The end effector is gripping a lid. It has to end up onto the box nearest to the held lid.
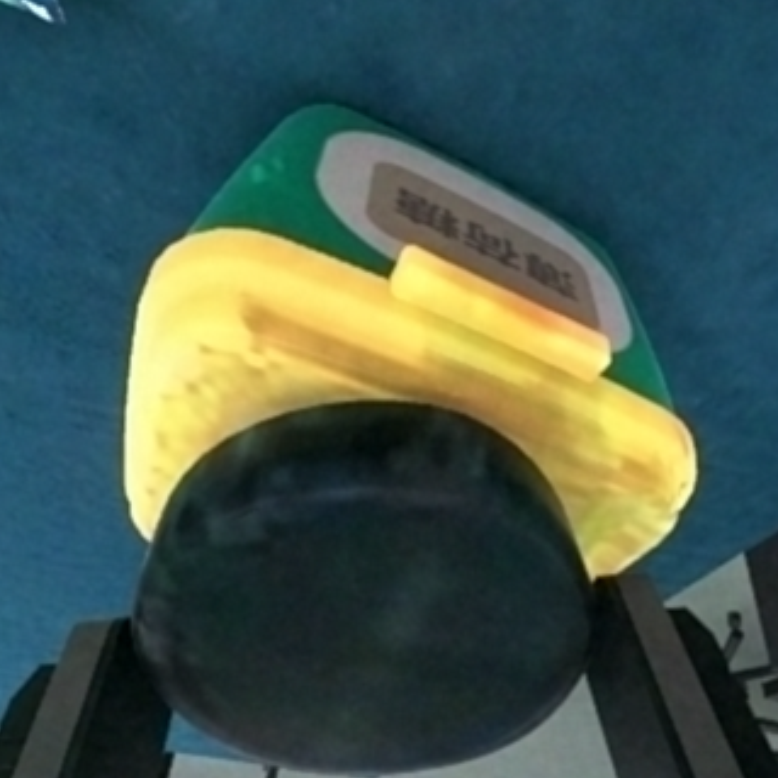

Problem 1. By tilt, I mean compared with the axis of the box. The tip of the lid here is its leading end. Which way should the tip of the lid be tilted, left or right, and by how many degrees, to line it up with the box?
Right, 7 degrees

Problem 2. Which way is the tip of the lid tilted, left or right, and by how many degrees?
Left, 7 degrees

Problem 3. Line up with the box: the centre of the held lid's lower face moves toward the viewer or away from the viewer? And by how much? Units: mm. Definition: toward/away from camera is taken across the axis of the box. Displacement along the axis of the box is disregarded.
3 mm away

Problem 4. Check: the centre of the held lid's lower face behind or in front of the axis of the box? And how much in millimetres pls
3 mm in front

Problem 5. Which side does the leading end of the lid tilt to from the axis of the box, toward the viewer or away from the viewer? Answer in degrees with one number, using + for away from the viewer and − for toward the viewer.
15

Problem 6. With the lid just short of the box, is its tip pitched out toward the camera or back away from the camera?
Back away from the camera
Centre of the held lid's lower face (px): (377, 589)
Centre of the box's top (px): (391, 531)
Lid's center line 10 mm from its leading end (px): (379, 640)
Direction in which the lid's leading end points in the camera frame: [-0.10, -0.68, 0.73]
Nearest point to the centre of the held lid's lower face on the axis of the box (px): (383, 599)
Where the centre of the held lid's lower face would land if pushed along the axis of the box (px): (386, 521)
